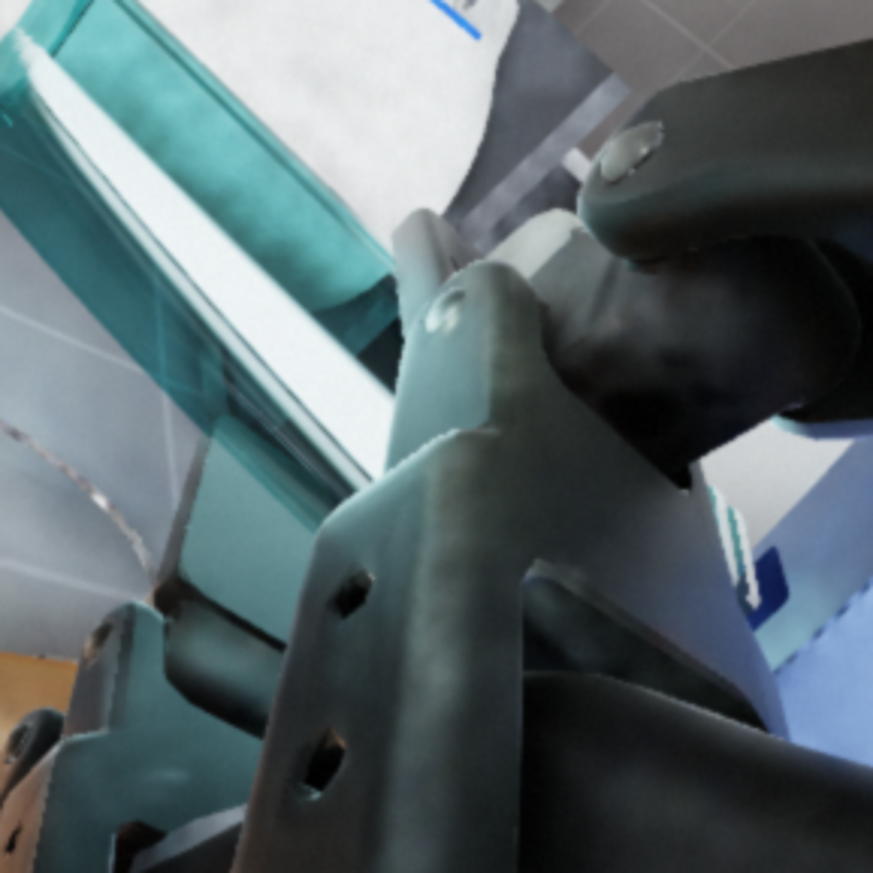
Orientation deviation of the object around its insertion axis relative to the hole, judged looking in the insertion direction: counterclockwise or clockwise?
clockwise

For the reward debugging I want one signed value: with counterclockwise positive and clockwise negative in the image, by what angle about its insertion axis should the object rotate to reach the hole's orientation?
8.6°

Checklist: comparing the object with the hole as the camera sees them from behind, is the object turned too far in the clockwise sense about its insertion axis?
Yes

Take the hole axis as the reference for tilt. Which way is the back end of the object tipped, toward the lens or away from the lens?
Toward the lens

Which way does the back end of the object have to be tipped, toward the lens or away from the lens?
Away from the lens

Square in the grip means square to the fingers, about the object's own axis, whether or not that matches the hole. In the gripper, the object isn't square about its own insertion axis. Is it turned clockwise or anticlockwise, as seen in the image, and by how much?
clockwise, 8.6°

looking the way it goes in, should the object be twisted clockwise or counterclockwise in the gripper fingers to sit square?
counterclockwise
